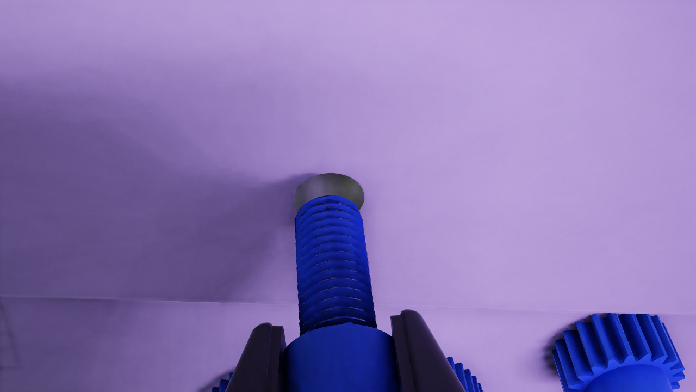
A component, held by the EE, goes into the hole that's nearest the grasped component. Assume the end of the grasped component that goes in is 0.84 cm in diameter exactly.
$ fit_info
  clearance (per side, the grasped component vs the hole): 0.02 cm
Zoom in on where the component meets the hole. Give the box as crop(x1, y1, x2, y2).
crop(150, 12, 530, 392)
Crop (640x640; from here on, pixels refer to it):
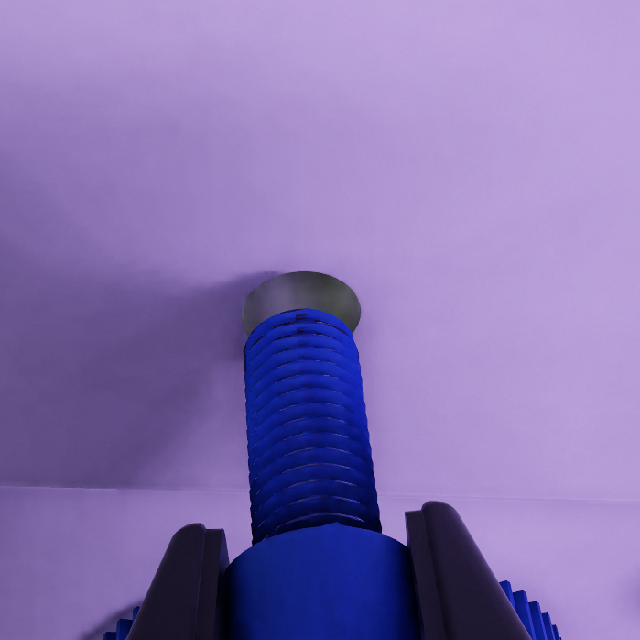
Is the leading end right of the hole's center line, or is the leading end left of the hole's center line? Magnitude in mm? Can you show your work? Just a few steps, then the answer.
Leading end at [300, 349], hole at [301, 316]
Gap along the axis ≈ 5.3 mm
Pushed straight in, it lands at [296, 299]
Its miss has a component of 3.2 px left
Scale that way ≈ 13.11 px/mm
Offset = 3.2 / 13.11 = 0.2 mm
Answer: left, 0.2 mm
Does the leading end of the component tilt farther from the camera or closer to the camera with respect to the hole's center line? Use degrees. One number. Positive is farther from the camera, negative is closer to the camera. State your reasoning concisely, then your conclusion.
Leading end at [300, 349]
20 mm back along its center line: [321, 582]
If it were straight, that would be at [319, 585]
The difference has a component of 1.9 px closer to the camera
At about 9.06 px/mm, that's 1.9 / 9.06 = 0.2 mm
Its rear end leans asin(0.2 / 20) = 1° that way, so its leading end points farther from the camera
Answer: 1
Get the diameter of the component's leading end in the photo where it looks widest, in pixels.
115 px
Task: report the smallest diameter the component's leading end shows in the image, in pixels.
79 px
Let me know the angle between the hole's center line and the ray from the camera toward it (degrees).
45°
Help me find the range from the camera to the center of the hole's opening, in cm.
9.8 cm
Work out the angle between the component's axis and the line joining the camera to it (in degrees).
46°
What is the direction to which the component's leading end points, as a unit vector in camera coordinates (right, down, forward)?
[-0.08, -0.69, 0.72]
